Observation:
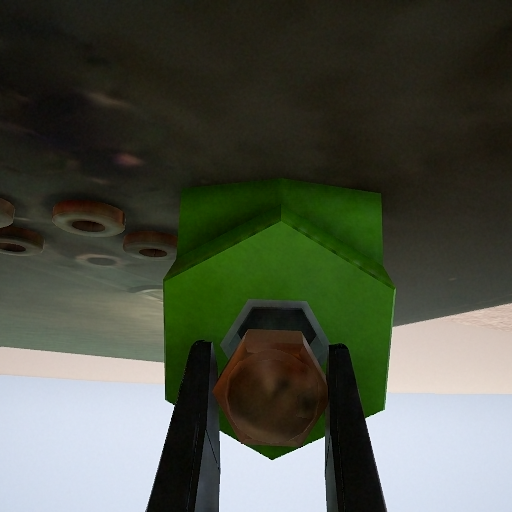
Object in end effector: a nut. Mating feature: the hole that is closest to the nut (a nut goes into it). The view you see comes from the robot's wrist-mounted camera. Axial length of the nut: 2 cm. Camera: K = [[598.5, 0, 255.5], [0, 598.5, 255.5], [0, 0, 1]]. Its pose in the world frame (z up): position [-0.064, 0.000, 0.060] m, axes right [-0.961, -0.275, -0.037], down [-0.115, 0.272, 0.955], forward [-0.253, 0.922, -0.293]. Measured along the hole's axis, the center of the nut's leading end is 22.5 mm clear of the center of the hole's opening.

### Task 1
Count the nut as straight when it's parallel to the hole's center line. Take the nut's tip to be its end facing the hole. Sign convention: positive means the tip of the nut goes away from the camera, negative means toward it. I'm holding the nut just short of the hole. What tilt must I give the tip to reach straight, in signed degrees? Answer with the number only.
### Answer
-13
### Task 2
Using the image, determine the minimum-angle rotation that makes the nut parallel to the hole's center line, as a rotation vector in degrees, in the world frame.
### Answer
[-12, -4, 0]
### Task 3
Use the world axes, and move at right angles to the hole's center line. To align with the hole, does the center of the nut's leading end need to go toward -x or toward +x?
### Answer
-x
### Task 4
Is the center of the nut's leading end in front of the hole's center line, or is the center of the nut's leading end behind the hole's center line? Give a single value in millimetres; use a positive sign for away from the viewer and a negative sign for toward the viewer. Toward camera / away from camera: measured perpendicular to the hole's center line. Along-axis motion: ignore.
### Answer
-4.5
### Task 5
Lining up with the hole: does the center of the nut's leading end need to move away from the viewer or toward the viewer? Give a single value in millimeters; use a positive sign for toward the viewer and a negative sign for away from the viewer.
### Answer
-4.5
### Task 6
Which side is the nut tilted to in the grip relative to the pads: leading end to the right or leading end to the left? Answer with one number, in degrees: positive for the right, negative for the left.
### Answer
-1
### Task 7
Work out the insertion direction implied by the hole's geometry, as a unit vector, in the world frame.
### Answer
[-0.25, 0.81, -0.53]
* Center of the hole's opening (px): [276, 347]
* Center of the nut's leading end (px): [273, 374]
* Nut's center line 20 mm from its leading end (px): [271, 405]
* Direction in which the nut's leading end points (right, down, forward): [0.04, -0.04, 1.00]
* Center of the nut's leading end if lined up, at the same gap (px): [275, 396]
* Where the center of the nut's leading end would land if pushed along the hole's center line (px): [274, 328]
